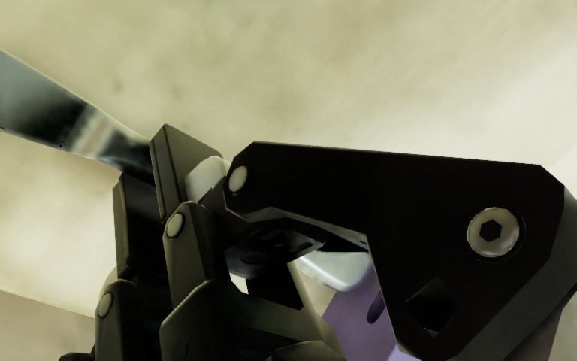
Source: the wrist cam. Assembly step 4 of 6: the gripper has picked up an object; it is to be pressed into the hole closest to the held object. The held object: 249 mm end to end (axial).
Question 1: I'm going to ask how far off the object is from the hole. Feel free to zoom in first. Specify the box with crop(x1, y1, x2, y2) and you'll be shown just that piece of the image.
crop(320, 230, 450, 360)
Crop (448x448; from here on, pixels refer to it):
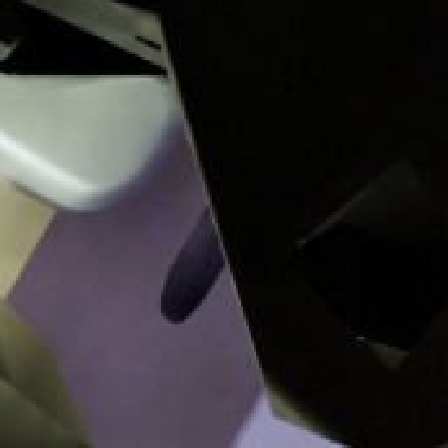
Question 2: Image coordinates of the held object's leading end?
[166, 144]
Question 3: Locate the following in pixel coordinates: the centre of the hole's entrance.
[219, 228]
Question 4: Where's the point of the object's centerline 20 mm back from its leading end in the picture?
[60, 92]
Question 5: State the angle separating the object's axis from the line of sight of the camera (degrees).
40.7 deg
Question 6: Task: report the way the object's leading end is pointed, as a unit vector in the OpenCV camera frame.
[0.70, 0.41, 0.58]
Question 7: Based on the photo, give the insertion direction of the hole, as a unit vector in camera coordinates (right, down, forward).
[0.71, 0.43, 0.55]
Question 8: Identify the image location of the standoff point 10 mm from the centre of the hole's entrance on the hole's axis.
[169, 203]
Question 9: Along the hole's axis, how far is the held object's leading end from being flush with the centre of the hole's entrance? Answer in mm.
10.5 mm
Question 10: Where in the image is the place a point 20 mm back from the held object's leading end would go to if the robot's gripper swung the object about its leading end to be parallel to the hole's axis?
[57, 88]
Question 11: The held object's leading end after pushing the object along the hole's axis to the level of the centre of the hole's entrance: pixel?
[218, 171]
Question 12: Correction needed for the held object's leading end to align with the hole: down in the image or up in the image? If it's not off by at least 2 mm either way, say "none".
down
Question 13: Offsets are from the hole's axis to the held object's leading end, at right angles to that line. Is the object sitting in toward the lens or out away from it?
out
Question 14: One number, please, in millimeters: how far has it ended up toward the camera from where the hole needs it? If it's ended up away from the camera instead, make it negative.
-3.9 mm
